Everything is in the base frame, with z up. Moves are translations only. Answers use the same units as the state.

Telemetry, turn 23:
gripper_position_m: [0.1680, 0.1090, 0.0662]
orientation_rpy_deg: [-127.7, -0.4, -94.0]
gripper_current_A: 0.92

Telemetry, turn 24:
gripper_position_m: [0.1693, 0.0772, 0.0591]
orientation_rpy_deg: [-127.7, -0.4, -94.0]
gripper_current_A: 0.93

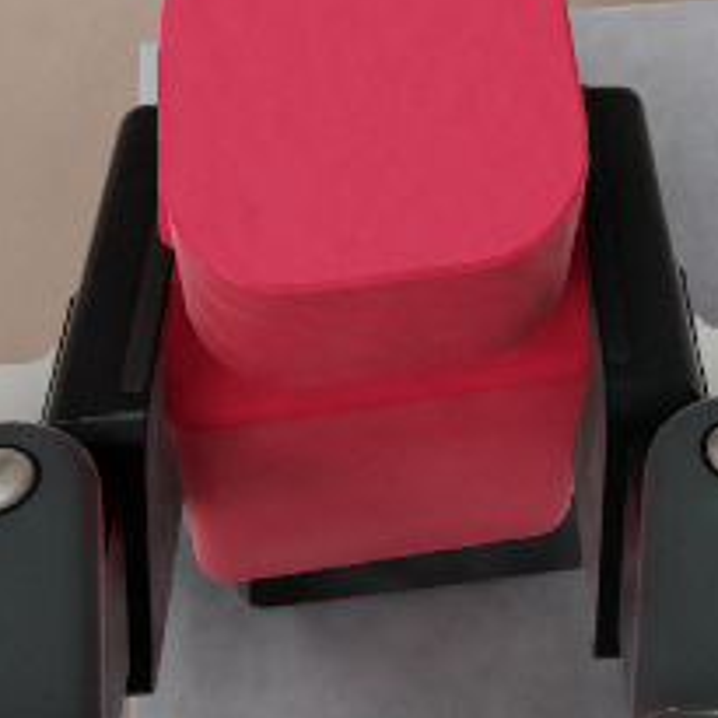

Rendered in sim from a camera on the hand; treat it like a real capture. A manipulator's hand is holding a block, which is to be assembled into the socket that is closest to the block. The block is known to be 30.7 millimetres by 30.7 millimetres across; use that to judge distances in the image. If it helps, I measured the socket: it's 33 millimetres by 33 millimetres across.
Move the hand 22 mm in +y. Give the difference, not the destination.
[0.0000, 0.0220, 0.0000]

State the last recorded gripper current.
0.93 A
